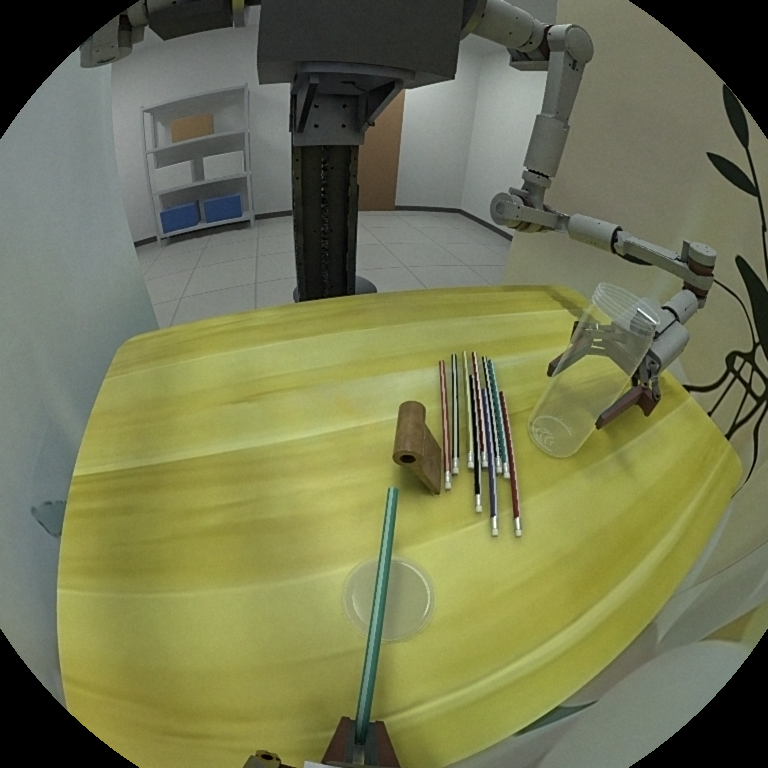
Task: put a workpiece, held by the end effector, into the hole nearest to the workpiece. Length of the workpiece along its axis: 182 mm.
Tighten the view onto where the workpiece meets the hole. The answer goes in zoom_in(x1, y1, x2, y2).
zoom_in(320, 430, 450, 560)
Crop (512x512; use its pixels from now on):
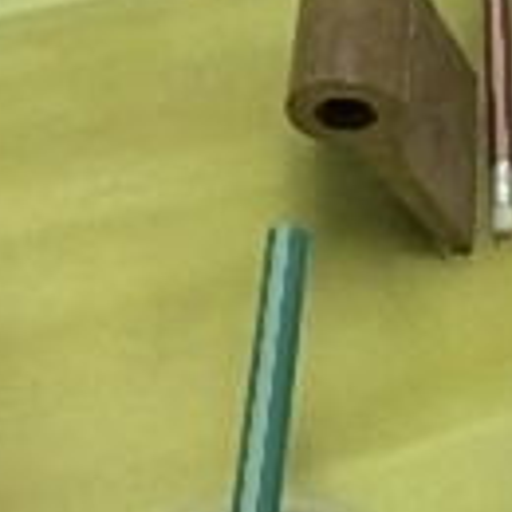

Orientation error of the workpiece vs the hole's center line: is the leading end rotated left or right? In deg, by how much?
1° left

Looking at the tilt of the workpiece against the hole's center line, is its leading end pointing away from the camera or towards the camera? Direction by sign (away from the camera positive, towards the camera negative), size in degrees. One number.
3

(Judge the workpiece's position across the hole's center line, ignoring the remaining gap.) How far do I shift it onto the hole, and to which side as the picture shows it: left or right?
7.7 mm to the right

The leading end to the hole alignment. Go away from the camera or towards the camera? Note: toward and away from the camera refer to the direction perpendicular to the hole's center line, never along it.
Away

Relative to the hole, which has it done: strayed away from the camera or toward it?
toward
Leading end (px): [288, 235]
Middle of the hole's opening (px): [345, 114]
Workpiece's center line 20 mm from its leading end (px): [277, 337]
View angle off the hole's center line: 57°
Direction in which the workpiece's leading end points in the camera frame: [0.11, -0.64, 0.76]
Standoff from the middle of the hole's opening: 31.9 mm
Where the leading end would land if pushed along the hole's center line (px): [307, 86]
